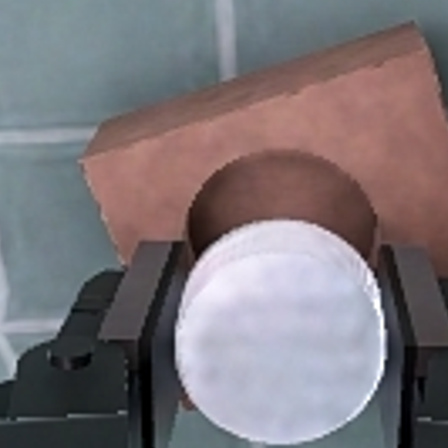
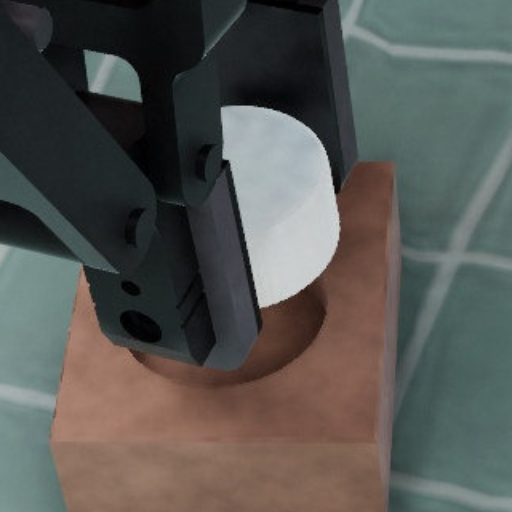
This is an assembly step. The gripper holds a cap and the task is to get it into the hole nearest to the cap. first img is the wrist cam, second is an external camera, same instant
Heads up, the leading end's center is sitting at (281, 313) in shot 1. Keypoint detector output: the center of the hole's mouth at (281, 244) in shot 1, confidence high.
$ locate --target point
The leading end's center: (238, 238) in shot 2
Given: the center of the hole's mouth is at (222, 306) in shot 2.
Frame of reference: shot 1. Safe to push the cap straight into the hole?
Not yet. Move the cap 4.5 mm closer to the camera. Then guide it straight in.
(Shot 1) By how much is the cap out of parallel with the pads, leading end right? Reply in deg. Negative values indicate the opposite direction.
-1
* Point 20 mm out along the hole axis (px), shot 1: (279, 296)
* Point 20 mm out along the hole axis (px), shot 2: (207, 215)
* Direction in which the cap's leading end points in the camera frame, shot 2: [0.16, 0.67, 0.72]
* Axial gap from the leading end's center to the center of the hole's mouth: 16.4 mm
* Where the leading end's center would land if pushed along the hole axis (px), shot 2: (249, 312)
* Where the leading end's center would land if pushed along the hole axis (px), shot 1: (282, 269)
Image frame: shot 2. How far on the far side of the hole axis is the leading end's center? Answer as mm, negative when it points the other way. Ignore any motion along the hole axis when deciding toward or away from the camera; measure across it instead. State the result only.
-2.2
